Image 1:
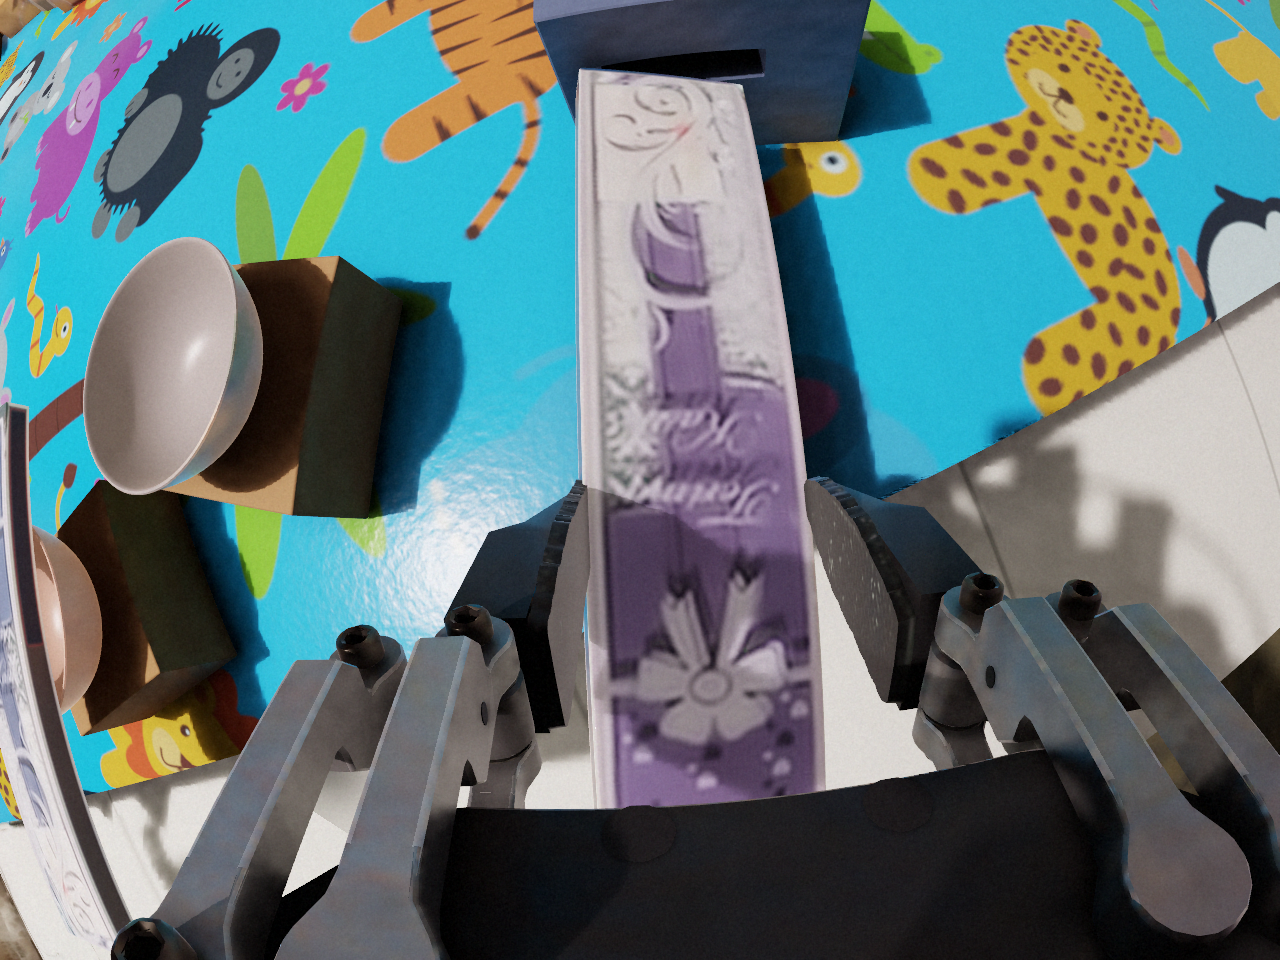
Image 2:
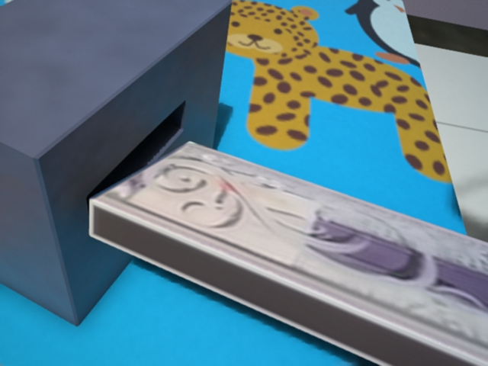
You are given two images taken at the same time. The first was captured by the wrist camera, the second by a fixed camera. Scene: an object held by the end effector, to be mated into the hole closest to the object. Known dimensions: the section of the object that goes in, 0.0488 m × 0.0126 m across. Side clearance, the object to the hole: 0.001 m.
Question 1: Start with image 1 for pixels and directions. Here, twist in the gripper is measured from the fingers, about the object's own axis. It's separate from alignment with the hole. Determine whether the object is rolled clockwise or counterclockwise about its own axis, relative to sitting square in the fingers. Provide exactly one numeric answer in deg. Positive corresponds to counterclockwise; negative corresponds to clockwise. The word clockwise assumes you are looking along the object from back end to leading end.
-13

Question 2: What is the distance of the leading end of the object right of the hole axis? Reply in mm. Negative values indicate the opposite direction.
-7.5

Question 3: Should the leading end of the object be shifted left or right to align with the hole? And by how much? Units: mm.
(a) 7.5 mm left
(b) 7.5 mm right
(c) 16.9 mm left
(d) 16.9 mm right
b

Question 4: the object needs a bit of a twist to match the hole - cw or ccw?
ccw

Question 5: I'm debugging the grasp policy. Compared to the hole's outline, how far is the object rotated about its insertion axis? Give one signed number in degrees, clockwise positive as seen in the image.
18°

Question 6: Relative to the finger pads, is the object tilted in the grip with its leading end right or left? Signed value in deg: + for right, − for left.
0

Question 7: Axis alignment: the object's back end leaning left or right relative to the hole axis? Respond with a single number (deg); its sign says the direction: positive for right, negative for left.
-1

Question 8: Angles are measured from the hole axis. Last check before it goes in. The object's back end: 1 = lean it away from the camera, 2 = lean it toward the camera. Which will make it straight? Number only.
1

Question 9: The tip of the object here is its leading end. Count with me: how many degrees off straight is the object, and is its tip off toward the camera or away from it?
8 degrees, away from the camera.
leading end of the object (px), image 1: (659, 87)
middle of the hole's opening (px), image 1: (682, 69)
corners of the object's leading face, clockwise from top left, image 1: (579, 66), (743, 84), (732, 109), (575, 94)
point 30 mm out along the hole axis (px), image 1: (693, 145)
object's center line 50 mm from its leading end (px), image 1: (672, 213)
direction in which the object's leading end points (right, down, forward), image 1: [-0.05, -0.98, 0.22]
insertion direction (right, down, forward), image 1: [-0.08, -0.99, 0.09]
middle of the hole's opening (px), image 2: (142, 158)
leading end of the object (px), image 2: (145, 182)
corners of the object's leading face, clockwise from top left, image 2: (88, 197), (189, 140), (185, 171), (87, 236)
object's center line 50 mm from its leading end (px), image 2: (304, 243)
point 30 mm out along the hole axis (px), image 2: (228, 198)
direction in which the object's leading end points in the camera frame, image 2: [-0.90, -0.32, 0.30]
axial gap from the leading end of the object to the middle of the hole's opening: 6.1 mm
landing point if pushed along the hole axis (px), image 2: (127, 173)
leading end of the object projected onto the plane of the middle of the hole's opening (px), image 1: (657, 73)

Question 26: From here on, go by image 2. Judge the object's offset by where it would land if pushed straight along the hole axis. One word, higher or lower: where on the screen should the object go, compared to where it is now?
higher

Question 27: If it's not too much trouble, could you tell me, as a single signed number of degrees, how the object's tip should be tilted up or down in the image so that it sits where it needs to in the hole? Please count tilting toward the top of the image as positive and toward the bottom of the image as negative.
+4°
